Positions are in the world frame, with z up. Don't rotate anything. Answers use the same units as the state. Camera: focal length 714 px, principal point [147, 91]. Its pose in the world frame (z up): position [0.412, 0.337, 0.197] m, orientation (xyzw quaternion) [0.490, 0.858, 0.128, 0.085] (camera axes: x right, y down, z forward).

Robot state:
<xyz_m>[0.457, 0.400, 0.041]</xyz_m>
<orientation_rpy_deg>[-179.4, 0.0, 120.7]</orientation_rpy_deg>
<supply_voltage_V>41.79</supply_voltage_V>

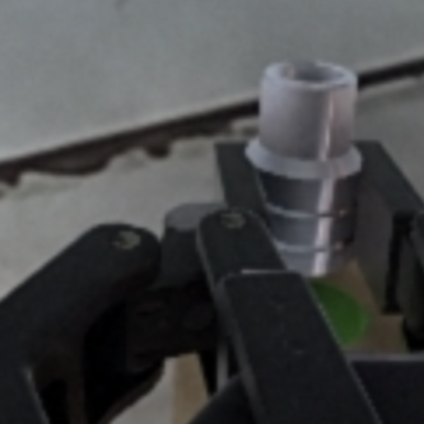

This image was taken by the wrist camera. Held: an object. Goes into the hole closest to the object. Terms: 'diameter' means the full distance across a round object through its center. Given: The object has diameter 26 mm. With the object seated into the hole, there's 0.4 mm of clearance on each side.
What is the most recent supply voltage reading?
41.79 V

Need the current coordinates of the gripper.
[0.457, 0.400, 0.041]

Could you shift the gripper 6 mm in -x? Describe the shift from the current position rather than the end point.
[-0.006, 0.000, 0.000]
